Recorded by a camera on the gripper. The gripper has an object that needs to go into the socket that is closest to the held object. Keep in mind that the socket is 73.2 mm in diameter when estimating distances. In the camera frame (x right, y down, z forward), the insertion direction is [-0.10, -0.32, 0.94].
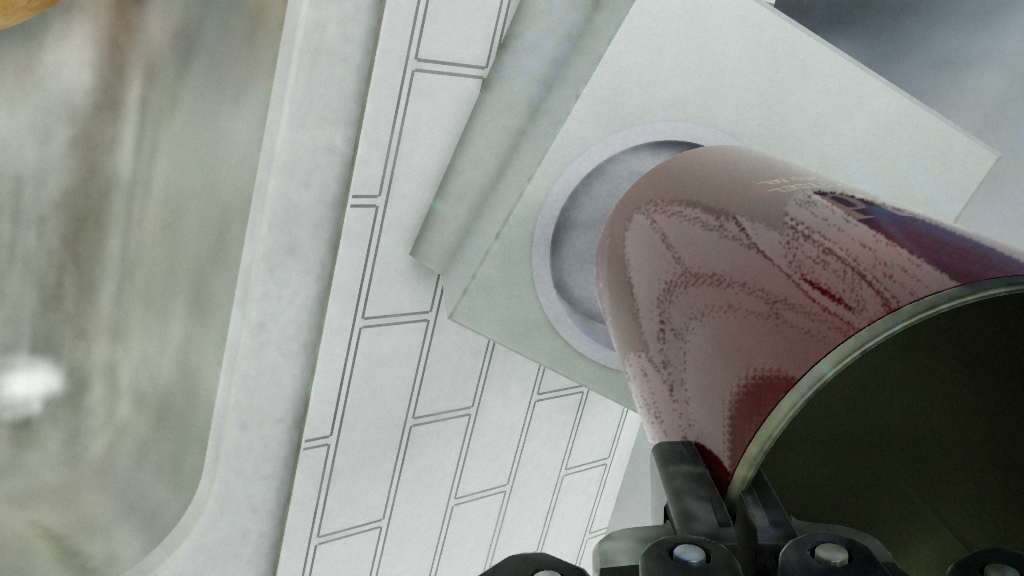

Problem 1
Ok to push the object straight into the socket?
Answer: Not yet. Move the object 5.1 mm left and 7.5 mm down in the image. Then push it straight in.
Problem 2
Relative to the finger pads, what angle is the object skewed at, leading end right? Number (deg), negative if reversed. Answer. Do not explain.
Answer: -7
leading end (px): (711, 262)
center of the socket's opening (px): (662, 253)
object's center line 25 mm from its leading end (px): (740, 292)
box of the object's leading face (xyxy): [594, 144, 826, 372]
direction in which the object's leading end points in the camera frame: [-0.12, -0.34, 0.93]
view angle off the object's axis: 26°
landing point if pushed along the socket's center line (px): (678, 230)
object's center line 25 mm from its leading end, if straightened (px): (739, 290)
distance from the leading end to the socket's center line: 9.0 mm
